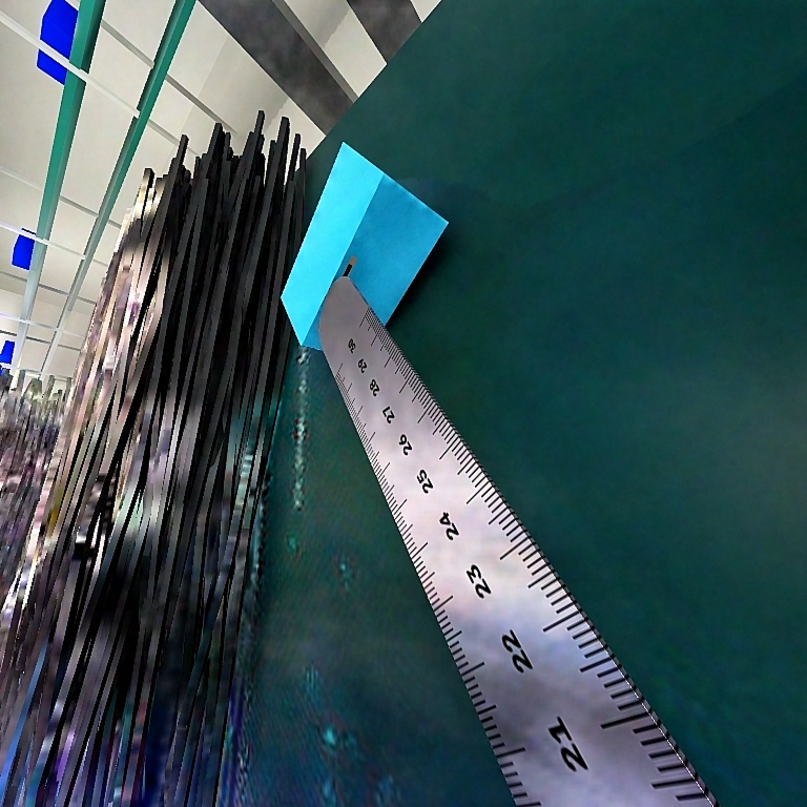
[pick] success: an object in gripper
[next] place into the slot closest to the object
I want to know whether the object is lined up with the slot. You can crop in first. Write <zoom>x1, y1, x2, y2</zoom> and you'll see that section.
<zoom>170, 200, 520, 550</zoom>
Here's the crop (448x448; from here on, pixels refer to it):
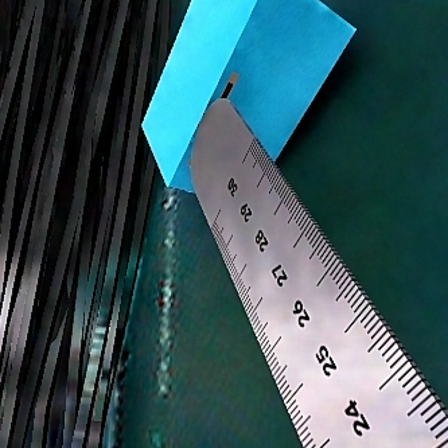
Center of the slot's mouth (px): (211, 122)
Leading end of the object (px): (200, 125)
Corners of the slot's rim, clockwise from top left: (228, 82), (233, 84), (196, 158), (191, 157)
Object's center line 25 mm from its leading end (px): (224, 172)
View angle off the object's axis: 29.1 degrees

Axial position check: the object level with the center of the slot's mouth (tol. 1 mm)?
No
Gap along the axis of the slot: 8.1 mm
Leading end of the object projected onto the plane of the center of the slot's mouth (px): (192, 111)

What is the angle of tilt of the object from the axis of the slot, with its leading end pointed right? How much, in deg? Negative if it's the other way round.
0.6

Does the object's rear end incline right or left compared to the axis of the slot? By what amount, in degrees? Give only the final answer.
0.6 degrees left

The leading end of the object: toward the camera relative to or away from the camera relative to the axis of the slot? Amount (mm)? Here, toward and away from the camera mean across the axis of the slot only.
6.5 mm toward

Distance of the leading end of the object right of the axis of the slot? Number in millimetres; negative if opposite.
-3.5

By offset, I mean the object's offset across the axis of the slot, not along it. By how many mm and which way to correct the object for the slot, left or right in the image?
3.5 mm right

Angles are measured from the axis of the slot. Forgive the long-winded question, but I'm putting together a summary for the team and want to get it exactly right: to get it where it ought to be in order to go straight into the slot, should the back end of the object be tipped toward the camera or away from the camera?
Away

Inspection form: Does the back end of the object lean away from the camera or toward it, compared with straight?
The back end leans 4.9° toward the camera.

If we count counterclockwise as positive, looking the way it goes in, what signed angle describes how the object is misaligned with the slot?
3.0°

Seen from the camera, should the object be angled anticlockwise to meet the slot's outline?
No
